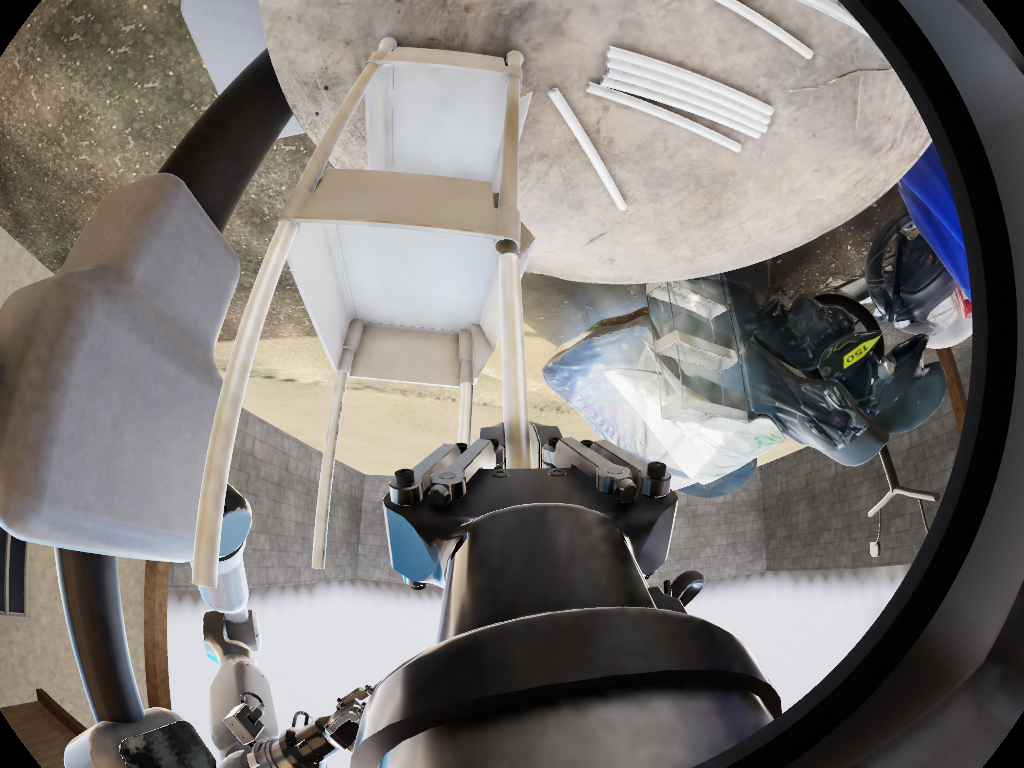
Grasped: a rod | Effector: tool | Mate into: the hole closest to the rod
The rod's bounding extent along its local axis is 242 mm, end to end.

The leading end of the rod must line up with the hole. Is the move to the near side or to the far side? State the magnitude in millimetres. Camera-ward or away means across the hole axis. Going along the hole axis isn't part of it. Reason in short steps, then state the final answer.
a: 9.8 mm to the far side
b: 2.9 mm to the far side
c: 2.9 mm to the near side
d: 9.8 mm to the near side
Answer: Leading end at [509, 259], hole at [506, 246]
Gap along the axis ≈ 3.1 mm
Pushed straight in, it lands at [509, 255]
Its miss has a component of 9.2 px to the far side
Scale that way ≈ 0.94 px/mm
Offset = 9.2 / 0.94 = 9.8 mm
Answer: d
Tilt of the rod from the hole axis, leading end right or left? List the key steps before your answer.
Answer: Leading end at [509, 259]
50 mm back along its center line: [511, 320]
If it were straight, that would be at [506, 320]
The difference has a component of 4.7 px right
At about 1.6 px/mm, that's 4.7 / 1.6 = 2.9 mm
Its tail end leans asin(2.9 / 50) = 3° that way, so its leading end points left
Answer: left
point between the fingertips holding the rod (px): [516, 425]
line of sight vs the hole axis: 49°
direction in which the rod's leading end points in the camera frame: [-0.04, -0.92, 0.40]
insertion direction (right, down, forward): [0.02, -0.92, 0.38]
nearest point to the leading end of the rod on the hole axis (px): [506, 250]
